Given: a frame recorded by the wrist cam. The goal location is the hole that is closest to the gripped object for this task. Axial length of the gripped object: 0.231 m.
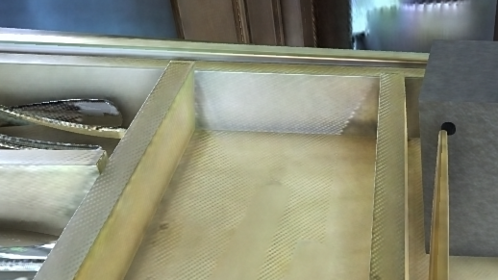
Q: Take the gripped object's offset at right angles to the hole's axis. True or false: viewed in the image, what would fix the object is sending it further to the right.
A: True
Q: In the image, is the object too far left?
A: Yes
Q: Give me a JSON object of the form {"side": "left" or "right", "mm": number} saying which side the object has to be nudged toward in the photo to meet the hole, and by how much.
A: {"side": "right", "mm": 2}
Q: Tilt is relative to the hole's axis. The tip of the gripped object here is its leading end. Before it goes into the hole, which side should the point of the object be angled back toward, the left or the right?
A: It should be angled back toward the right.
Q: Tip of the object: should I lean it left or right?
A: Right.
